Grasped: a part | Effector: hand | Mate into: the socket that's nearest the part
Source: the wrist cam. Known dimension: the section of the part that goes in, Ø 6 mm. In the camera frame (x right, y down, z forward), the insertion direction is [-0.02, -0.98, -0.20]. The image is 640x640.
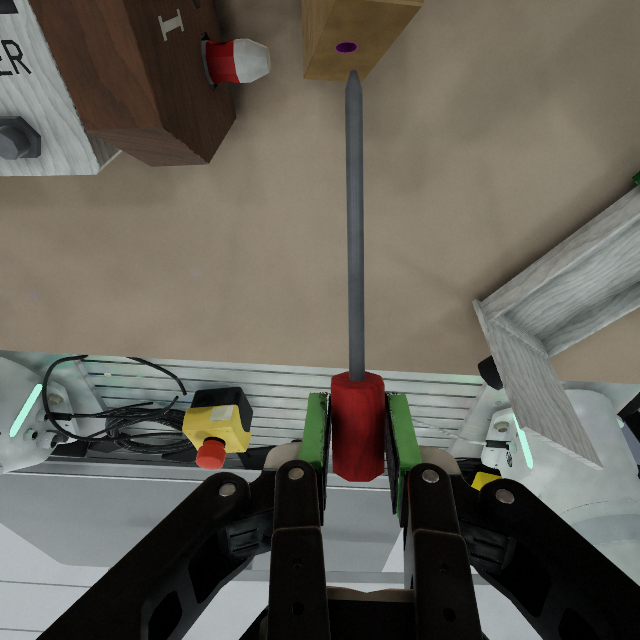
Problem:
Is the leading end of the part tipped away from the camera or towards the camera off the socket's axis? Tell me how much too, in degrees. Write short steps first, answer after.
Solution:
If it were straight, the part would be seen about 69° from end-on
It's seen about 68° from end-on
Its back end leans 69 - 68 = 1° towards the camera, so its leading end points away from the camera
Final answer: away, 1°
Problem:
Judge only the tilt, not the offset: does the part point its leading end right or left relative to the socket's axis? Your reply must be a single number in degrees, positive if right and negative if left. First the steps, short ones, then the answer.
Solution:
Leading end at (353, 70)
50 mm back along its center line: (355, 226)
If it were straight, that would be at (353, 226)
The difference has a component of 1.5 px right
At about 2.83 px/mm, that's 1.5 / 2.83 = 0.5 mm
Its back end leans asin(0.5 / 50) = 1° that way, so its leading end points left
Final answer: -1
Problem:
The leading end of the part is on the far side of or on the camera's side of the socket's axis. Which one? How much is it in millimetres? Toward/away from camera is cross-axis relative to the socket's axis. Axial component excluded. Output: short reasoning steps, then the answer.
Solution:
Leading end at (353, 70), socket at (346, 47)
Gap along the axis ≈ 6.3 mm
Pushed straight in, it lands at (353, 49)
Its miss has a component of 2.4 px away from the camera
Scale that way ≈ 1.46 px/mm
Offset = 2.4 / 1.46 = 1.6 mm
Final answer: far side, 1.6 mm
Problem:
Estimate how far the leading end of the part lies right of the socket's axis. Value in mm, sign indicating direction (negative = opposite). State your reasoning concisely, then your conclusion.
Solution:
Leading end at (353, 70), socket at (346, 47)
Gap along the axis ≈ 6.3 mm
Pushed straight in, it lands at (353, 49)
Its miss has a component of 7.2 px right
Scale that way ≈ 3.09 px/mm
Offset = 7.2 / 3.09 = 2.3 mm
Final answer: 2.3
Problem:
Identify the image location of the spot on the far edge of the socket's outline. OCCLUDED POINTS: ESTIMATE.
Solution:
(346, 52)
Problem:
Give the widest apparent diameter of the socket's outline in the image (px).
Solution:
21 px
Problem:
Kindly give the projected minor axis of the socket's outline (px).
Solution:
10 px
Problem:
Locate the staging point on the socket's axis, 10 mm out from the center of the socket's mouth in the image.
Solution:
(346, 81)
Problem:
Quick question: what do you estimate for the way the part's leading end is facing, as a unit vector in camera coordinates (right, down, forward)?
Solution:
[-0.03, -0.98, -0.18]
